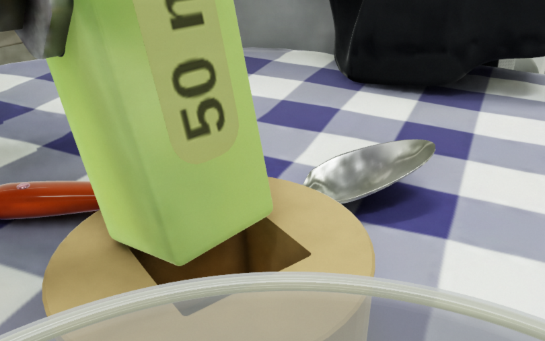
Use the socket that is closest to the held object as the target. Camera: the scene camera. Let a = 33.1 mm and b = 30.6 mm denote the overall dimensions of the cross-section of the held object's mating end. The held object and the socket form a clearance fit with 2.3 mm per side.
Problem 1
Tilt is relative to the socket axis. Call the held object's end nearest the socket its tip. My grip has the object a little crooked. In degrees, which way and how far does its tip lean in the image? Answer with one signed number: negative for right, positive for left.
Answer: -6.9°

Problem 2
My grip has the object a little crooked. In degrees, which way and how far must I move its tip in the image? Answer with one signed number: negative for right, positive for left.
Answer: 6.9°

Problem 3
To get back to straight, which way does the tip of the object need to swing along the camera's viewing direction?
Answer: Away from the camera

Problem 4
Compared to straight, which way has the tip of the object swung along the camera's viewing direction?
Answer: Toward the camera

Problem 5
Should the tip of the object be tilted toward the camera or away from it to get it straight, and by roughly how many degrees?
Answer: Away from the camera, 9.1°

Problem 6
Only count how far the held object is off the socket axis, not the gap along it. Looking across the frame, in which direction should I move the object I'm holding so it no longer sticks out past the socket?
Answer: To the right.

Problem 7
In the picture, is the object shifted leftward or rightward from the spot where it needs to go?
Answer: It's shifted leftward.

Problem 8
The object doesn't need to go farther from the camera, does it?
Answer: No, it doesn't.

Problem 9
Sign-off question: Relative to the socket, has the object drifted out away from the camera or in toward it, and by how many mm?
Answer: Out away from the camera, 4.9 mm

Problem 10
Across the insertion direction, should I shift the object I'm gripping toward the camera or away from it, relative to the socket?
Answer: I should shift it toward the camera.

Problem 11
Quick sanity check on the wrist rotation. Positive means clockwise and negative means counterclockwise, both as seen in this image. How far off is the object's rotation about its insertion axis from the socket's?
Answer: -10.9°

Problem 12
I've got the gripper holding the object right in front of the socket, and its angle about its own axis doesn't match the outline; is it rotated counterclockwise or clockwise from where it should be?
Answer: It's rotated 10.9° counterclockwise from where it should be.

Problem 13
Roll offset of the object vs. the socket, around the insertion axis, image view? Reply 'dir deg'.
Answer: ccw 10.9
